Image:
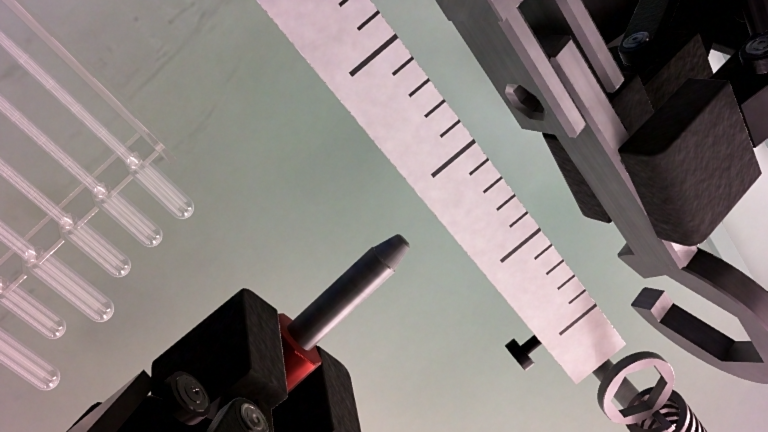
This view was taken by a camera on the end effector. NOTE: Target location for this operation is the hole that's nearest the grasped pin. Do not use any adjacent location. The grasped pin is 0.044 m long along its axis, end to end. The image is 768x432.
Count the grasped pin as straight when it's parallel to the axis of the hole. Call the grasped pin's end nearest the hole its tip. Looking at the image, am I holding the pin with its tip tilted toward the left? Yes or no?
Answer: No
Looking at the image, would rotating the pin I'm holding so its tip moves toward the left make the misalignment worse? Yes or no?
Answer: No
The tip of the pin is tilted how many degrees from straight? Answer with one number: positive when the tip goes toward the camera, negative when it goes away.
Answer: +21°
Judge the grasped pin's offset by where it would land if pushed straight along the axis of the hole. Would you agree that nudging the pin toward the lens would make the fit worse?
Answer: No
